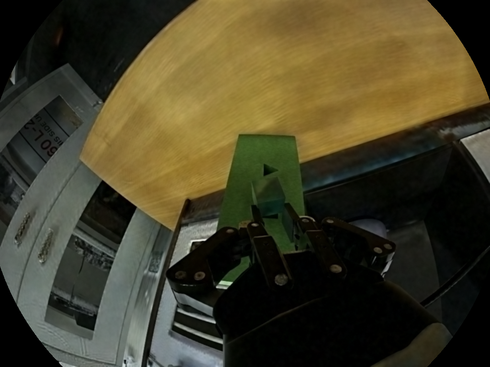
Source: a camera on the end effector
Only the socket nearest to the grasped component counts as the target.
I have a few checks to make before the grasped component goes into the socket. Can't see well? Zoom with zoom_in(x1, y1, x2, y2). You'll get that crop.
zoom_in(230, 180, 330, 280)
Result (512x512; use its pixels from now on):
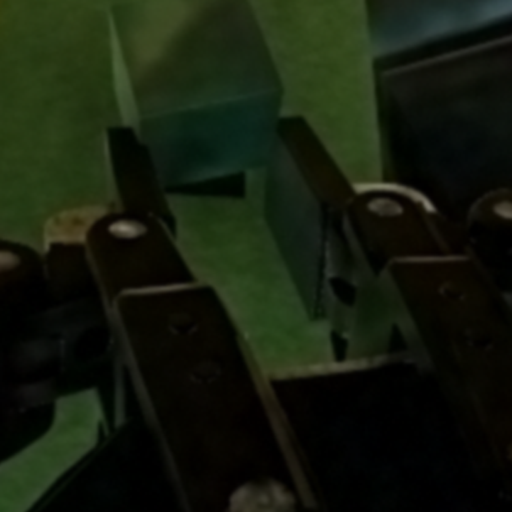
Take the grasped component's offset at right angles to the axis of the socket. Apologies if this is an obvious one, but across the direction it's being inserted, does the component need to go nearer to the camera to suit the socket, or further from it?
further
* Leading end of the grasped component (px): (189, 126)
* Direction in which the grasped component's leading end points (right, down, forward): [0.07, 0.65, 0.76]
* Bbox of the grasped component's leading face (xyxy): [113, 64, 270, 193]
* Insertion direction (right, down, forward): [0.07, 0.64, 0.76]
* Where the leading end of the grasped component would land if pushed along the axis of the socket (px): (186, 173)
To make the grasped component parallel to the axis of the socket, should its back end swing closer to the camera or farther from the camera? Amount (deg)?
Closer, 1°
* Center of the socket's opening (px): (187, 139)
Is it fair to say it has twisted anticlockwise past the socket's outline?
Yes
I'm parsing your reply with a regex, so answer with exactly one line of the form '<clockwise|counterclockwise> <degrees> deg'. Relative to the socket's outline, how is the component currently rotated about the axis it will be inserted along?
counterclockwise 17 deg
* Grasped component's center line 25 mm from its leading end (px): (194, 46)
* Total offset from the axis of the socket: 8.6 mm
